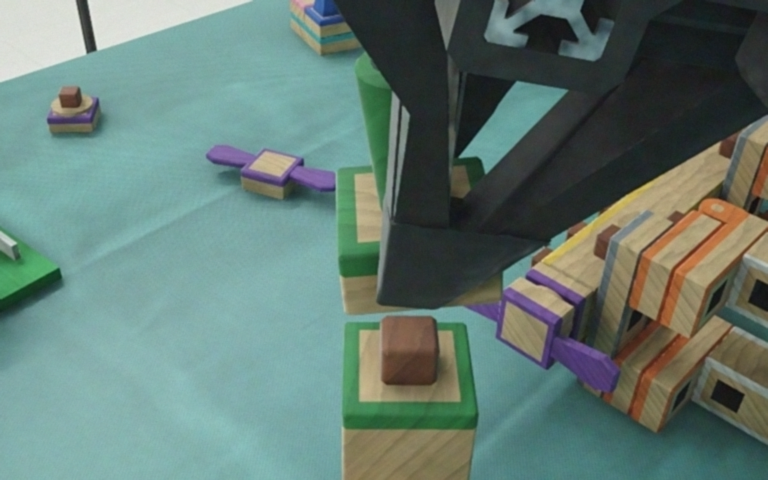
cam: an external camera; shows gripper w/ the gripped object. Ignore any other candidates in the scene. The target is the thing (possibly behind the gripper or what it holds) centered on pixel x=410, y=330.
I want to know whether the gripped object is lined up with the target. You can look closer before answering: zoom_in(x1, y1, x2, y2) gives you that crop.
zoom_in(250, 190, 500, 440)
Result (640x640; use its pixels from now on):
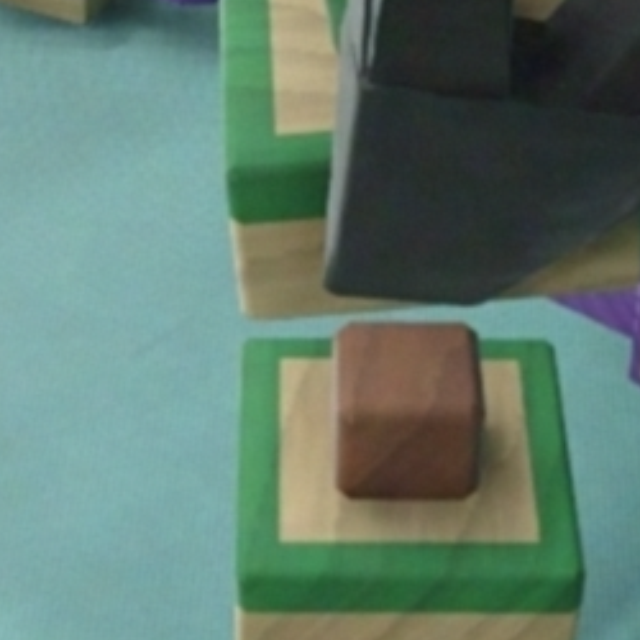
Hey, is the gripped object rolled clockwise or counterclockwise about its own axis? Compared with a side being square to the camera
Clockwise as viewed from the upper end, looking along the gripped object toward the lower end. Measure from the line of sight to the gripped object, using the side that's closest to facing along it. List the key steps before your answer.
Across its lower end, its midline runs from (239, 201) to (618, 169)
Square to the camera, that would run from (239, 195) to (619, 175)
So it's rolled about 3° counterclockwise
Answer: counterclockwise
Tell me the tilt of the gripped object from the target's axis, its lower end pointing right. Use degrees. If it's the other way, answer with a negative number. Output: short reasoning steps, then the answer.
Lower end at (429, 185)
10 mm back along its center line: (423, 89)
If it were straight, that would be at (435, 88)
The difference has a component of 11.5 px left
At about 12.52 px/mm, that's 11.5 / 12.52 = 0.9 mm
Its upper end leans asin(0.9 / 10) = 5° that way, so its lower end points right
Answer: 5
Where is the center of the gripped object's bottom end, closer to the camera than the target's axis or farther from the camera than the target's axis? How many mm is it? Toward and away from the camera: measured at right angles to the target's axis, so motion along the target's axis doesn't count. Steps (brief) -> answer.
Lower end at (429, 185), target at (409, 360)
Gap along the axis ≈ 24.3 mm
Pushed straight on, it lands at (415, 394)
Its miss has a component of 33.4 px closer to the camera
Scale that way ≈ 7.79 px/mm
Offset = 33.4 / 7.79 = 4.3 mm
Answer: 4.3 mm closer
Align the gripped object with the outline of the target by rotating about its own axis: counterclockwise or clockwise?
clockwise
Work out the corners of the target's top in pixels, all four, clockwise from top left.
(338, 312), (474, 313), (484, 410), (341, 410)
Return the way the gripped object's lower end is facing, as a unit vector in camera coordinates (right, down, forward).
[0.07, 0.79, 0.62]
